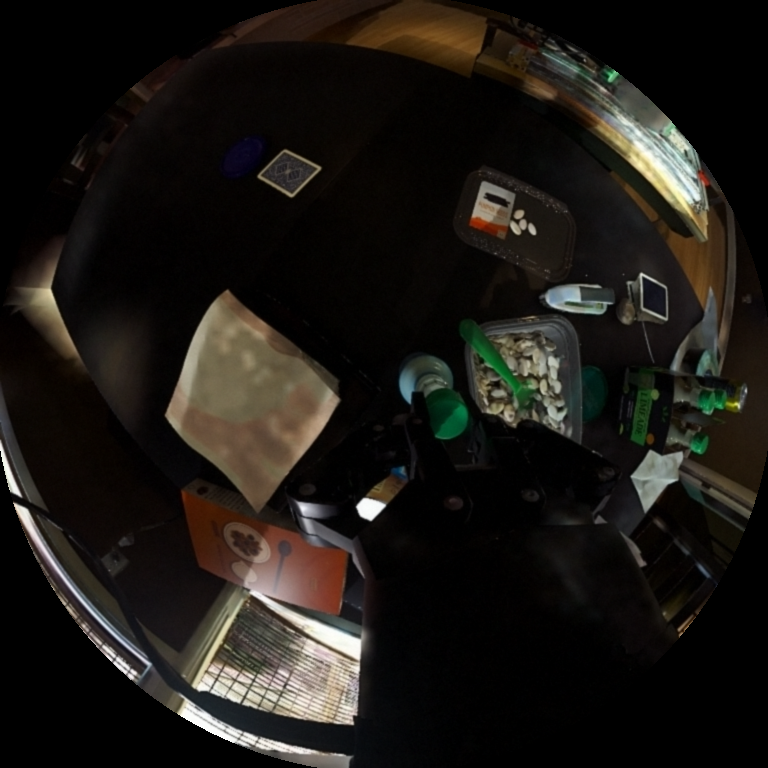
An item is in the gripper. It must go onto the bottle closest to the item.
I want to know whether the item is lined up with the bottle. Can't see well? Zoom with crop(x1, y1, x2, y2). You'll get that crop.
crop(380, 350, 480, 450)
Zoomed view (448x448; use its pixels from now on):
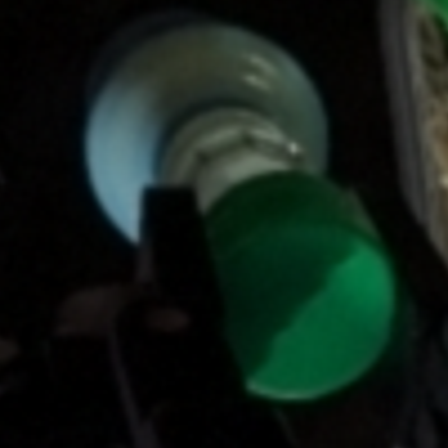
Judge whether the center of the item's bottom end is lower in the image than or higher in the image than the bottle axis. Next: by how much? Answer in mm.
4 mm lower
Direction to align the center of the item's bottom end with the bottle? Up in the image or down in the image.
up
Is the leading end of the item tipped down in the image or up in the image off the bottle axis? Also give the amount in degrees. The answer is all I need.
9° up
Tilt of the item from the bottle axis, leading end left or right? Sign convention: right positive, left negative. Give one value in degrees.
-1
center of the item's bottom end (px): x=279, y=256
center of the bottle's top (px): x=255, y=216
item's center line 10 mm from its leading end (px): x=292, y=285
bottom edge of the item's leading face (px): x=272, y=339
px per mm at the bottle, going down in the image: 6.9
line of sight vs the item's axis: 24°
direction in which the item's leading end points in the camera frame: [0.03, -0.30, 0.95]
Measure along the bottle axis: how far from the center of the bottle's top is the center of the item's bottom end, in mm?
Unclear when looking along the axis: about 0 to 15 mm. A side view would help.
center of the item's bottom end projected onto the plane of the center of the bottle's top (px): x=272, y=244
